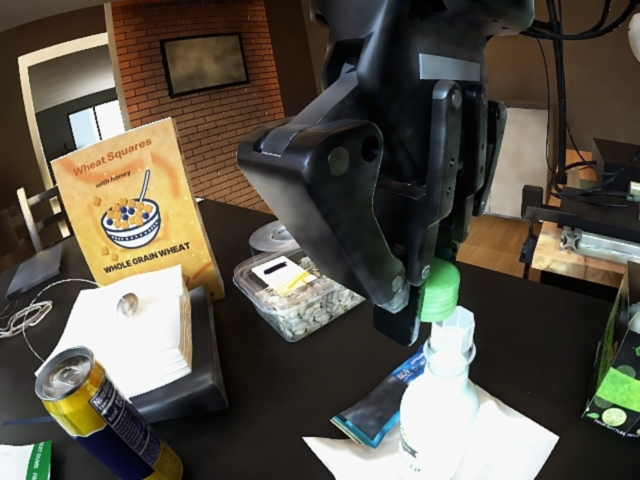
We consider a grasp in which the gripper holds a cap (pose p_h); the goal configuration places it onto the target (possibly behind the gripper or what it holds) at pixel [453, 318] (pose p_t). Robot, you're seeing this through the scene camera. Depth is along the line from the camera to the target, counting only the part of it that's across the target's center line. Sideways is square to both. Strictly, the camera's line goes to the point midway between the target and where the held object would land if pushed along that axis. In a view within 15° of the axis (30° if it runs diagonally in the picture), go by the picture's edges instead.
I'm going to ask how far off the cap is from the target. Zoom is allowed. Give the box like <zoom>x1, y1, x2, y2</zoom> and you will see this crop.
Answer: <zoom>330, 230, 490, 390</zoom>
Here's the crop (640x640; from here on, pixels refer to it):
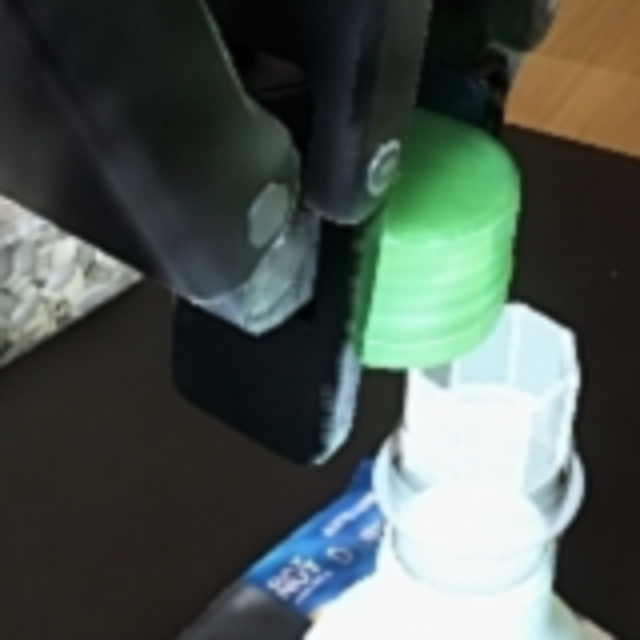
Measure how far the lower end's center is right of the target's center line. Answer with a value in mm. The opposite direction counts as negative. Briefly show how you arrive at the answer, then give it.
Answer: Lower end at [393, 291], target at [493, 355]
Gap along the axis ≈ 6.2 mm
Pushed straight on, it lands at [391, 334]
Its miss has a component of 103.3 px left
Scale that way ≈ 8.56 px/mm
Offset = 103.3 / 8.56 = 12.1 mm
Final answer: -12.1
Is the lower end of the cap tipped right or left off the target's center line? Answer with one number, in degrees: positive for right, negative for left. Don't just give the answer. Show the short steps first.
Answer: Lower end at [393, 291]
10 mm back along its center line: [400, 221]
If it were straight, that would be at [395, 218]
The difference has a component of 5.5 px right
At about 9.03 px/mm, that's 5.5 / 9.03 = 0.6 mm
Its top leans asin(0.6 / 10) = 3° that way, so its lower end points left
Final answer: -3
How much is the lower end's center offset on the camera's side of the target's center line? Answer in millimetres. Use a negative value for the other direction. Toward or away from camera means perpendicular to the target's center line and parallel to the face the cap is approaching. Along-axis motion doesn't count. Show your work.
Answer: Lower end at [393, 291], target at [493, 355]
Gap along the axis ≈ 6.2 mm
Pushed straight on, it lands at [391, 334]
Its miss has a component of 16.8 px away from the camera
Scale that way ≈ 5.55 px/mm
Offset = 16.8 / 5.55 = 3.0 mm
Final answer: -3.0
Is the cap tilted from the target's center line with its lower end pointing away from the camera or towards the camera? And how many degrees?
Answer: Away, 2°
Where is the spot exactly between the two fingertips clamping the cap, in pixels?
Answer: [323, 350]
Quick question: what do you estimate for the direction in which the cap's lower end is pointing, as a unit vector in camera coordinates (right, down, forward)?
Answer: [0.11, 0.88, 0.47]
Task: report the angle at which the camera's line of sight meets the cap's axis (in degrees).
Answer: 50°
